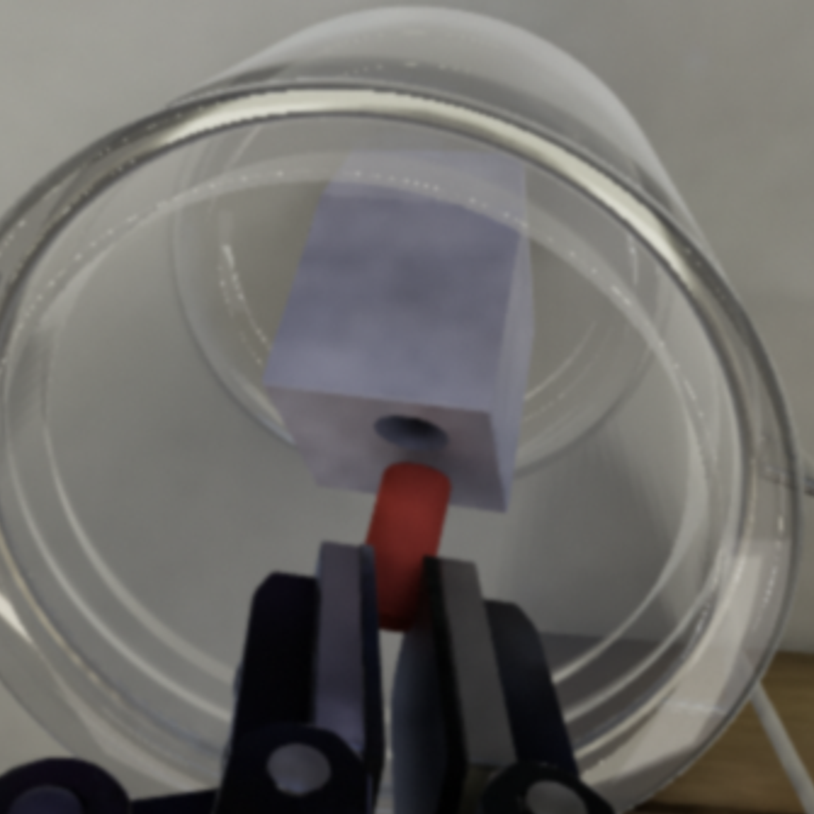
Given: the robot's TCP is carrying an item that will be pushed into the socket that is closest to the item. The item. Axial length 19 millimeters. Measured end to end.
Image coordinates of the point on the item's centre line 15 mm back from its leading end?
(394, 587)
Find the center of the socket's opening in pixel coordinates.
(411, 433)
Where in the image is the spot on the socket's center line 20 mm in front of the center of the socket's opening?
(378, 588)
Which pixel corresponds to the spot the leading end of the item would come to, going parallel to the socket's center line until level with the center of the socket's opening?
(421, 457)
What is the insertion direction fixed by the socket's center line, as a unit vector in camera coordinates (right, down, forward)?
[0.20, -0.79, 0.57]
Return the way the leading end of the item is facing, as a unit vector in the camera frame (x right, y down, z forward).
[0.21, -0.80, 0.57]
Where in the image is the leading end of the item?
(418, 475)
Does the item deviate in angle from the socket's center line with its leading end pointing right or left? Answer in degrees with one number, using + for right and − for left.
0
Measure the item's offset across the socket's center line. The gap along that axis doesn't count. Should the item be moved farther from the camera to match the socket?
No
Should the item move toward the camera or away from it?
toward
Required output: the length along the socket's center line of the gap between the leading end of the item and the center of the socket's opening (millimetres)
3 mm
